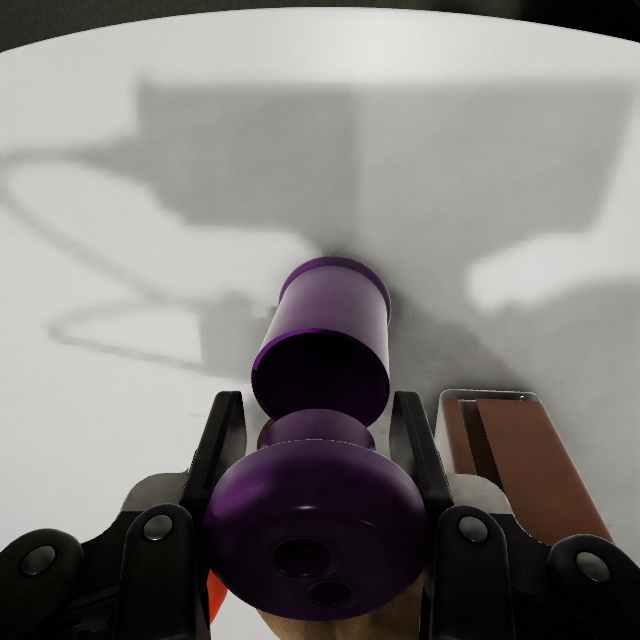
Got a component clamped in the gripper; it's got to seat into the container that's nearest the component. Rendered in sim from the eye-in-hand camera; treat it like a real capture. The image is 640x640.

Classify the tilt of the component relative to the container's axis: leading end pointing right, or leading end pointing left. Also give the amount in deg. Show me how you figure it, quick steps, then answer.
Leading end at (318, 452)
30 mm back along its center line: (315, 574)
If it were straight, that would be at (299, 573)
The difference has a component of 15.6 px right
At about 5.28 px/mm, that's 15.6 / 5.28 = 3.0 mm
Its tail end leans asin(3.0 / 30) = 6° that way, so its leading end points left
=> left, 6°

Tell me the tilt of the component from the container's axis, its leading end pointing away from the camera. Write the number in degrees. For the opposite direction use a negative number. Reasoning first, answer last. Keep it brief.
Leading end at (318, 452)
30 mm back along its center line: (315, 574)
If it were straight, that would be at (299, 573)
The difference has a component of 1.8 px toward the camera
At about 2.93 px/mm, that's 1.8 / 2.93 = 0.6 mm
Its tail end leans asin(0.6 / 30) = 1° that way, so its leading end points away from the camera
=> 1
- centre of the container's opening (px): (319, 388)
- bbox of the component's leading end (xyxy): [261, 408, 375, 491]
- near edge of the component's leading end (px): (326, 409)
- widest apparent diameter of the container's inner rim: 129 px
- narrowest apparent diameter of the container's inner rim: 101 px
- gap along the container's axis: 25.0 mm
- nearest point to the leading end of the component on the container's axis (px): (307, 450)
